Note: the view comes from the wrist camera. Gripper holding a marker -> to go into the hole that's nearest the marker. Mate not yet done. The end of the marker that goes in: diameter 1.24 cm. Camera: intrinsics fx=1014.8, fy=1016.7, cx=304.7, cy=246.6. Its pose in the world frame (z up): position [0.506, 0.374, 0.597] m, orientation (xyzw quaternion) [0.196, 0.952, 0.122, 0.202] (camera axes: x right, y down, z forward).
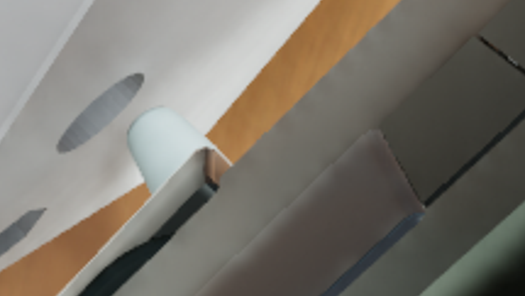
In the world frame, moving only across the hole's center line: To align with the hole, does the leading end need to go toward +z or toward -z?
+z
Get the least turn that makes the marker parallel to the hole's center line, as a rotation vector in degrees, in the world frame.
[-18, -6, -5]
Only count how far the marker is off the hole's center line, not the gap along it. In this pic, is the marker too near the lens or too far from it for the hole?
Too far
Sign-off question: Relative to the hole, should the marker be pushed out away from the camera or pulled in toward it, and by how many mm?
In toward the camera, 3.6 mm
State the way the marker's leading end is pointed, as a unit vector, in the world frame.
[0.40, -0.86, -0.33]
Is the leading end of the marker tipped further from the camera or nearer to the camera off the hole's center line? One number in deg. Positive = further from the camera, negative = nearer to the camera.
+19
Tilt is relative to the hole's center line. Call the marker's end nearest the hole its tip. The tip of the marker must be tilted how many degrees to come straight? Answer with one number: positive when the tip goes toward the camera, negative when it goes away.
+19°
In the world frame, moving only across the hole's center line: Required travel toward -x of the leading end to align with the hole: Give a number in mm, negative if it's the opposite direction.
-1.2
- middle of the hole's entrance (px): (101, 113)
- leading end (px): (146, 121)
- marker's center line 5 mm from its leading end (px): (167, 148)
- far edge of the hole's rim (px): (110, 122)
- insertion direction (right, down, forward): [-0.68, -0.73, 0.00]
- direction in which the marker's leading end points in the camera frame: [-0.59, -0.74, 0.33]
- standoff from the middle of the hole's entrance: 4.0 mm
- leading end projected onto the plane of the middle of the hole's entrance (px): (125, 99)
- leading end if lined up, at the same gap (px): (122, 136)
